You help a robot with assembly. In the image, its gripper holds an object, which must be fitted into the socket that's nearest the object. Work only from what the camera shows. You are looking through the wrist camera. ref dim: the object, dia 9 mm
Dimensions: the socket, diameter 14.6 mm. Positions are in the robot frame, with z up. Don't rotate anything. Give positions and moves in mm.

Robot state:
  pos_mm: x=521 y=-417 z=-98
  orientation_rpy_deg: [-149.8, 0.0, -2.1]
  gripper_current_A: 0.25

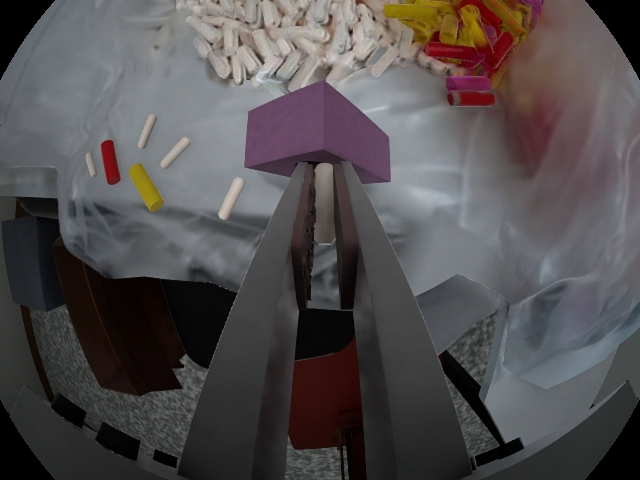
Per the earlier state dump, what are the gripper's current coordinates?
x=521 y=-417 z=-98
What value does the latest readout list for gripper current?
0.25 A
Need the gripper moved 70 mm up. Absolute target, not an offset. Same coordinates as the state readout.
x=521 y=-417 z=-28
